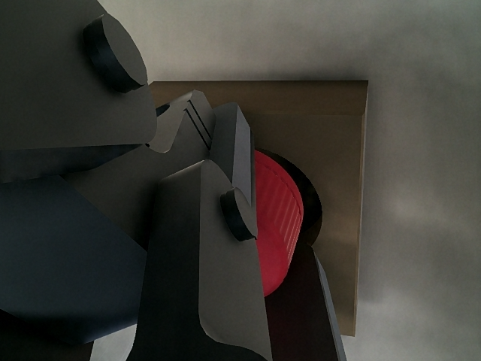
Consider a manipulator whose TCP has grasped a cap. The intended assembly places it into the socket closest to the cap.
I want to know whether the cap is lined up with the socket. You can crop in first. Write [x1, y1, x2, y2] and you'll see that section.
[90, 0, 390, 300]
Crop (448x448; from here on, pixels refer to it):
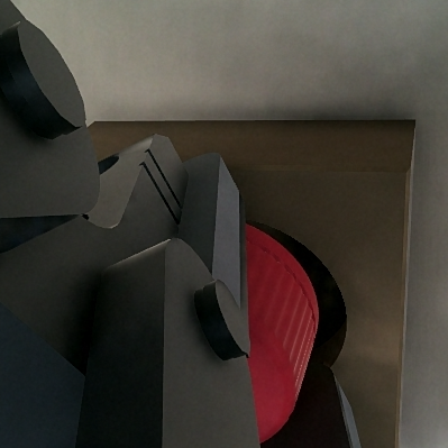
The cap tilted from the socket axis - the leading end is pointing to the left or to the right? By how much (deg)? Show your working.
Leading end at (214, 302)
10 mm back along its center line: (193, 349)
If it were straight, that would be at (193, 346)
The difference has a component of 1.4 px to the right
At about 7.75 px/mm, that's 1.4 / 7.75 = 0.2 mm
Its back end leans asin(0.2 / 10) = 1° that way, so its leading end points to the left
Answer: left, 1 degree
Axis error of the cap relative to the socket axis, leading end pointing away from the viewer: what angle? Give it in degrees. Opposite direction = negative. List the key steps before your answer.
If it were straight, the cap would be seen about 39° from end-on
It's seen about 42° from end-on
Its back end leans 42 - 39 = 3° away from the viewer, so its leading end points toward the viewer
Answer: -3
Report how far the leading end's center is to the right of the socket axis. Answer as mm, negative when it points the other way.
-3.6
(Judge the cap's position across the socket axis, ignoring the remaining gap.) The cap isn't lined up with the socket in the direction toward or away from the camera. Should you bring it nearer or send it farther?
Farther
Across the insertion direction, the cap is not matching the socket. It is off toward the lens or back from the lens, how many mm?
Toward the lens, 3.8 mm.
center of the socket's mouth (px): (237, 313)
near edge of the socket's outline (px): (277, 229)
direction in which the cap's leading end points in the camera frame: [0.26, -0.57, 0.78]
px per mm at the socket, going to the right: 6.7
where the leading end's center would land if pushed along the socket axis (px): (223, 285)
